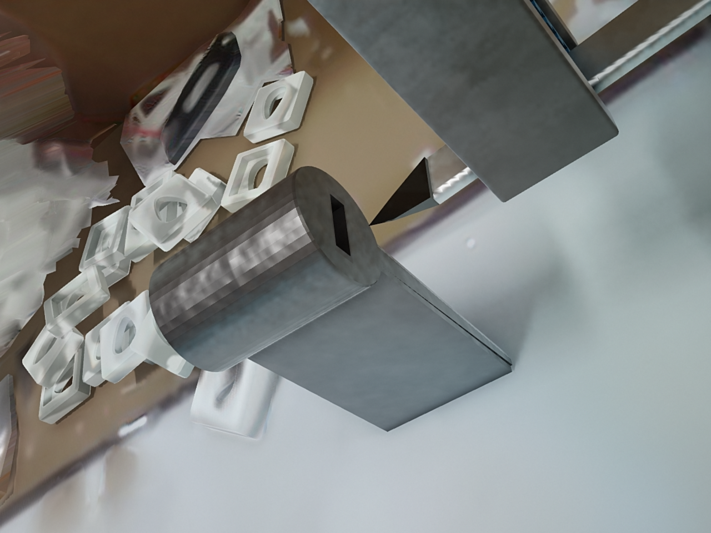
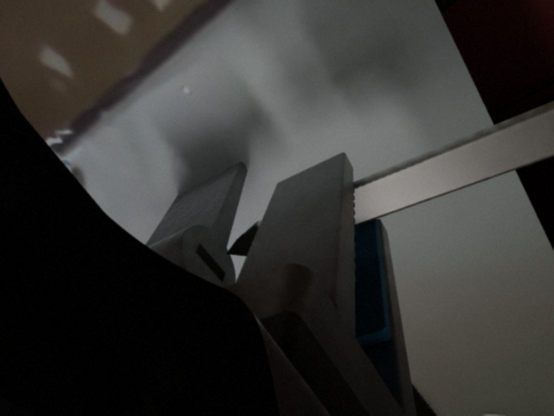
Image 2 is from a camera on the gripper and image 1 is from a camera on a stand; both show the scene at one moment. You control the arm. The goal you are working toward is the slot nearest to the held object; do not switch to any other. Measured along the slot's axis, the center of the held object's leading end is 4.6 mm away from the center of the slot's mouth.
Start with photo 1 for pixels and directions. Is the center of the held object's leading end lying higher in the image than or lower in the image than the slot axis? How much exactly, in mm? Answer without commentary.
Lower, 3.4 mm
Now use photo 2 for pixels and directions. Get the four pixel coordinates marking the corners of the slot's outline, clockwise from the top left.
(199, 243), (225, 273), (222, 282), (195, 252)
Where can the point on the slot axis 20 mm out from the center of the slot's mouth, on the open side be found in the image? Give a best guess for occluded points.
(260, 240)
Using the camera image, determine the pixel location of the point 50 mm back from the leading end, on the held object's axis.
(361, 202)
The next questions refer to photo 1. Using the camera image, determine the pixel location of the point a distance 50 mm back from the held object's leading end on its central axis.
(576, 75)
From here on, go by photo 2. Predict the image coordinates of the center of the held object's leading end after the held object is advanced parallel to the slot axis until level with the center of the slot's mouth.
(215, 258)
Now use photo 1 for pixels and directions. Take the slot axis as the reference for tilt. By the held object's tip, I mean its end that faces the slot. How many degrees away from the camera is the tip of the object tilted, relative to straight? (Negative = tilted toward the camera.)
4°
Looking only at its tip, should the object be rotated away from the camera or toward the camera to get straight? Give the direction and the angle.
Toward the camera, 4°
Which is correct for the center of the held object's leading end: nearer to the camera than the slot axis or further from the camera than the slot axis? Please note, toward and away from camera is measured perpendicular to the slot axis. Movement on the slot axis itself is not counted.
Further
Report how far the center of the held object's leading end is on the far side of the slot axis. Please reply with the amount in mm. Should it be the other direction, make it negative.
1.4
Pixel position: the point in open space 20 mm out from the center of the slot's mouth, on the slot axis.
(418, 174)
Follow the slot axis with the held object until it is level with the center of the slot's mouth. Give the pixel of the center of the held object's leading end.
(351, 236)
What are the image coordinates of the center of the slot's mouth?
(340, 224)
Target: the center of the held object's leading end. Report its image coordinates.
(368, 226)
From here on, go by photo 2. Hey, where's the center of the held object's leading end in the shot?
(226, 254)
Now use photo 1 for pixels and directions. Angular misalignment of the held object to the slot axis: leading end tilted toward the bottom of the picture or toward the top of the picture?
Down
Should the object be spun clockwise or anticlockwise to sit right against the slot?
anticlockwise
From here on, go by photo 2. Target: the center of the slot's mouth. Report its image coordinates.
(211, 262)
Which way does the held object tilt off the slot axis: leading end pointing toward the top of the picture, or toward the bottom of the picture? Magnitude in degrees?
Up, 3°
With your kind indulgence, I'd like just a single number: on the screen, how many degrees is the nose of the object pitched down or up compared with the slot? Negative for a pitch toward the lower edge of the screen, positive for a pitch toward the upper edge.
+3°
